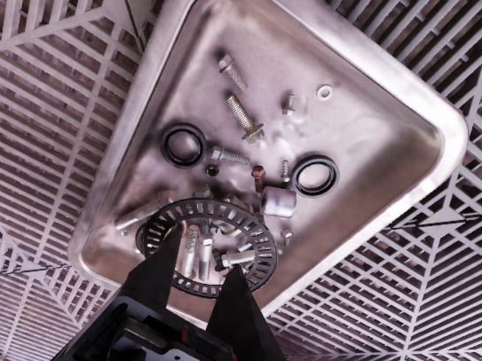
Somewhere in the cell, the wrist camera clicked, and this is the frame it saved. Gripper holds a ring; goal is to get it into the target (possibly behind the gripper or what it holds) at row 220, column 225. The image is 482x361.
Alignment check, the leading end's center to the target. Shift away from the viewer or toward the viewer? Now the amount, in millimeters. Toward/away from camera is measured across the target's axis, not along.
toward, 12 mm
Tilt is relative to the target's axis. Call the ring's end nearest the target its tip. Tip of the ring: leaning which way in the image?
Right
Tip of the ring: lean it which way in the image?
Left
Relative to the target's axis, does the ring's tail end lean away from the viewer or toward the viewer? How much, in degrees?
away, 1°
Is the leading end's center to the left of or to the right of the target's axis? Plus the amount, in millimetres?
left, 11 mm
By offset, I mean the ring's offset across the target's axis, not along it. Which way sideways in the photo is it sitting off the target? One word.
left
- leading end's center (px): [207, 253]
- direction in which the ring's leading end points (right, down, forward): [0.18, -0.59, 0.79]
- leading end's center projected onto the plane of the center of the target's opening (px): [209, 232]
